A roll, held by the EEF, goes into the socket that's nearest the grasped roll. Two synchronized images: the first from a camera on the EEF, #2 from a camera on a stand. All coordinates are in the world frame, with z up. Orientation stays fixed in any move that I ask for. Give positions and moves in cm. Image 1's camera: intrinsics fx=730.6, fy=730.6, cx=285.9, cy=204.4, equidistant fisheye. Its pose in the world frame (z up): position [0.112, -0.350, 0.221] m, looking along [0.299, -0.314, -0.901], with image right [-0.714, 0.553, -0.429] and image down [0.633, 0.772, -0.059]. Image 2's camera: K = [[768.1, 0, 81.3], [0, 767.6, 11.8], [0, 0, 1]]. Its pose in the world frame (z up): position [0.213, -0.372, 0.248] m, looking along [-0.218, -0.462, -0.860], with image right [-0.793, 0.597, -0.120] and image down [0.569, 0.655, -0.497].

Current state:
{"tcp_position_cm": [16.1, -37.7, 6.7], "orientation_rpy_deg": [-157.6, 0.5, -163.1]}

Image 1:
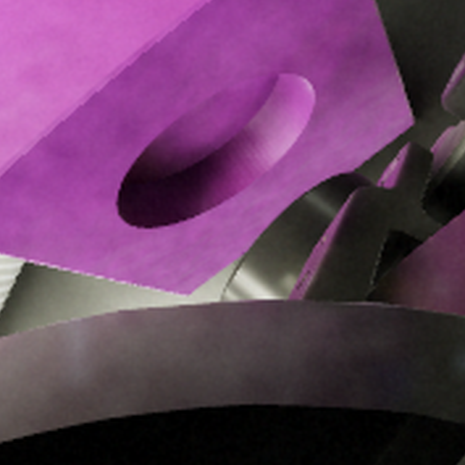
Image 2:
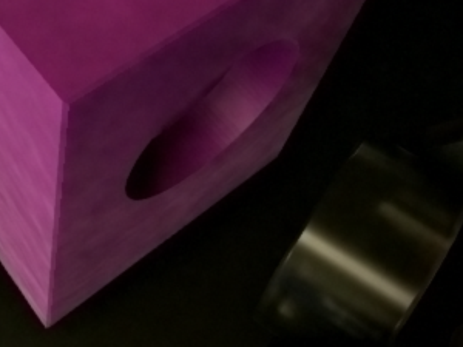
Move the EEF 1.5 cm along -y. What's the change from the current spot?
[0.0, -1.5, 0.0]

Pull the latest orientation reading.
[-157.6, 0.5, -163.1]
